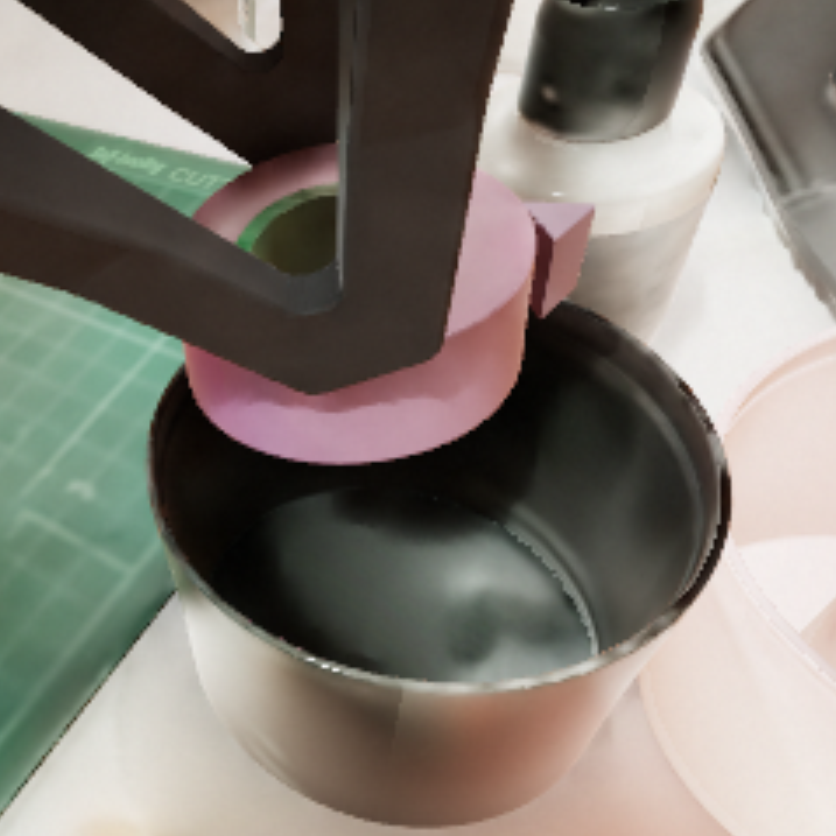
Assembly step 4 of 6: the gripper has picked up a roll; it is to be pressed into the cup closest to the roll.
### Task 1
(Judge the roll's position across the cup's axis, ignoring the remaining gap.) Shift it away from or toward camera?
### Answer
Toward
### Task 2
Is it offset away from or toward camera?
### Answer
Away
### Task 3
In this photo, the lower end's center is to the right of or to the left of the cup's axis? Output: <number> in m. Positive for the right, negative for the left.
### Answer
-0.0087
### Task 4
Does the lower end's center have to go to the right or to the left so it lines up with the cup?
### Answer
right
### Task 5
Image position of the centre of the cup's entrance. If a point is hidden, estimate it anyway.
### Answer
(406, 445)
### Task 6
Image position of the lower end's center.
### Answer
(341, 345)
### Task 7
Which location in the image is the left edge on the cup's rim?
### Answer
(156, 427)
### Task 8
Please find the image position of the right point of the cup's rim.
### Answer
(719, 468)
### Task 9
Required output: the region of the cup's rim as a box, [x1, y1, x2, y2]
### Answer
[154, 274, 720, 682]
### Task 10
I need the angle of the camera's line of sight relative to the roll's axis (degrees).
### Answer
44°
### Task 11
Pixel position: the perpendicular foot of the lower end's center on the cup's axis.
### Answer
(407, 438)
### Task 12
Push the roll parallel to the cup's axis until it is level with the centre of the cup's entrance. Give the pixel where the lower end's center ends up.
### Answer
(341, 352)
